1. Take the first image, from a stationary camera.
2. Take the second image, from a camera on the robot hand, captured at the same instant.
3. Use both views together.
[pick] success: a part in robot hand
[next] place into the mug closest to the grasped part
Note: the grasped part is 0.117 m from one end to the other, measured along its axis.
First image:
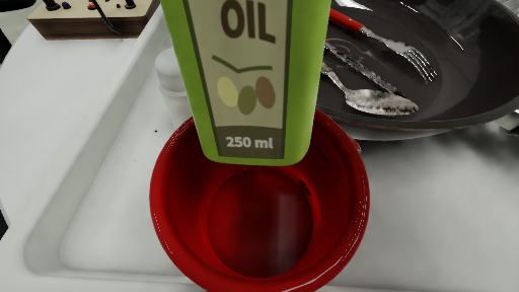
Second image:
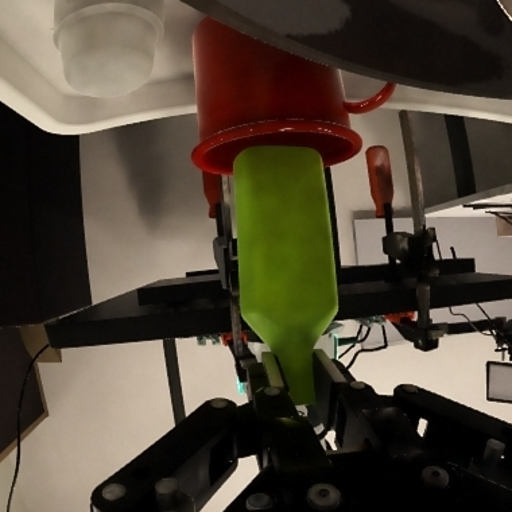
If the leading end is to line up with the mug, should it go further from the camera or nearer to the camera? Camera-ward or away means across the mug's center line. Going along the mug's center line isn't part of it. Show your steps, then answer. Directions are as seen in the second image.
The second image: leading end at (277, 161), mug at (277, 156)
The first image: leading end at (255, 140), mug at (259, 169)
Let g be the gap along the axis, d the offset away from the second image's camera, and s the offset to the right in the second image
s ≈ -0.3 mm
In the second image it looks 2.2 mm out along the axis: 0.96 g + 0.27 d = 2.2
In the first image it looks 12.1 mm out along the axis: 0.45 g - 0.89 d + 0.1 s = 12.1
Solving: g = 5.4 mm, d = -10.9 mm
Answer: further
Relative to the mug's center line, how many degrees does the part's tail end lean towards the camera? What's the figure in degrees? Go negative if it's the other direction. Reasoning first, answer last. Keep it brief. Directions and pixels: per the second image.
If it were straight, the part would be seen about 75° from end-on
It's seen about 59° from end-on
Its tail end leans 75 - 59 = 16° nearer to the camera, so its leading end points further from the camera
Answer: +16
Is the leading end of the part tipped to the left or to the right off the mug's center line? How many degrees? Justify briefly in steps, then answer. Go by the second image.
Leading end at (277, 161)
50 mm back along its center line: (285, 255)
If it were straight, that would be at (287, 259)
The difference has a component of 1.5 px to the left
At about 2.08 px/mm, that's 1.5 / 2.08 = 0.7 mm
Its tail end leans asin(0.7 / 50) = 1° that way, so its leading end points to the right
Answer: right, 1 degree
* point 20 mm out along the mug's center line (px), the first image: (259, 142)
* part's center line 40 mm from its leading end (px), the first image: (249, 39)
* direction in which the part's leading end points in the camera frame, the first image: [0.04, 0.75, 0.66]
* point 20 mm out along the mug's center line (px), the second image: (281, 192)
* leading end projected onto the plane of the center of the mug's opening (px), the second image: (276, 151)
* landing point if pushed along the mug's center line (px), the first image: (255, 147)
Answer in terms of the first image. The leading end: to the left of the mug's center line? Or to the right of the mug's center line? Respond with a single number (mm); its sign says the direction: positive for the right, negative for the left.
-1.4
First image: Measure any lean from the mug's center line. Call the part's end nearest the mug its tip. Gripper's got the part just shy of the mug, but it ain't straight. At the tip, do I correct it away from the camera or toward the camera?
Away
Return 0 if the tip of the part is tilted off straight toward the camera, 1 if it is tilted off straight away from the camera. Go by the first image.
0
